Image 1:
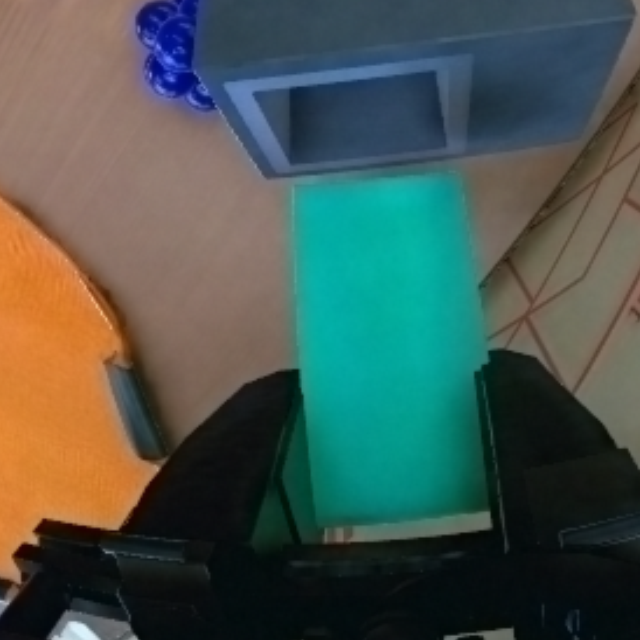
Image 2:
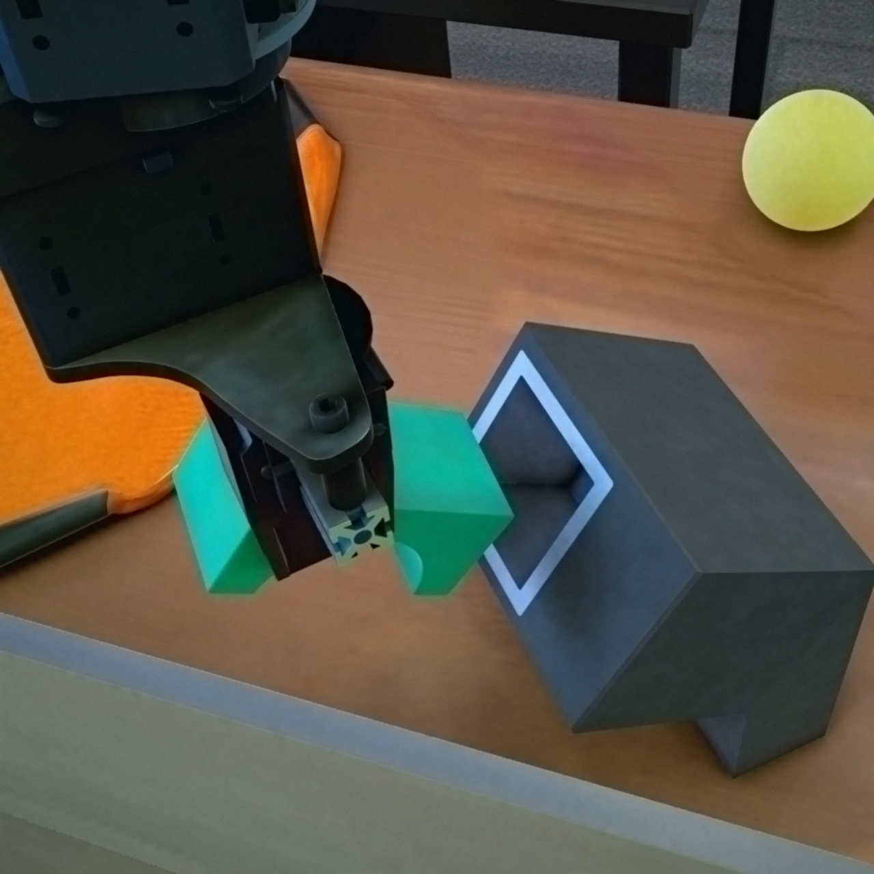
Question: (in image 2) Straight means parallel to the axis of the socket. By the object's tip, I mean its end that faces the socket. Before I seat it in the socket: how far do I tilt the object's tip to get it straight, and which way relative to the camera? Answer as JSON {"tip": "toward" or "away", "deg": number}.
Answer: {"tip": "toward", "deg": 2}

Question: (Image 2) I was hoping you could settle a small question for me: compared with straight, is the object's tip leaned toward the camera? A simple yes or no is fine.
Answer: No

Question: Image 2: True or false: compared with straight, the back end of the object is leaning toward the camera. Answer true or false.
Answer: true

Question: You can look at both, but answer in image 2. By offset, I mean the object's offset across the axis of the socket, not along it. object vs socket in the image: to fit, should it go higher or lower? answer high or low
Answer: high

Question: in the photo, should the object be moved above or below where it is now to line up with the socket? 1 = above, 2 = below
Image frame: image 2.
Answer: 1

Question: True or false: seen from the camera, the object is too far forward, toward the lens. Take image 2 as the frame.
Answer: False

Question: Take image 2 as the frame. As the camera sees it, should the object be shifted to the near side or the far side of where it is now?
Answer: the near side

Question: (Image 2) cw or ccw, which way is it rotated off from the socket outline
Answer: cw

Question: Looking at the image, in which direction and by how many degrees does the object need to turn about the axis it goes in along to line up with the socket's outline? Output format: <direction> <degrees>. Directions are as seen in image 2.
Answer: counterclockwise 5

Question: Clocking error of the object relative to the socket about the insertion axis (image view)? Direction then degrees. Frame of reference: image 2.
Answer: CW 5 deg

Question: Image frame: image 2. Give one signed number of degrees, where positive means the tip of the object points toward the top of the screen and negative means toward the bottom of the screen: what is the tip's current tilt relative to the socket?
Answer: -2

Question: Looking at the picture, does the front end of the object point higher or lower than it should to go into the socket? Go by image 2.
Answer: lower

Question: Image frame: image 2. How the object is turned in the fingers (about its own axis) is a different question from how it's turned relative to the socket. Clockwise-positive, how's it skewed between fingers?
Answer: +8°

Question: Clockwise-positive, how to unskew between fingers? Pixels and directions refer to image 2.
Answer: -8°
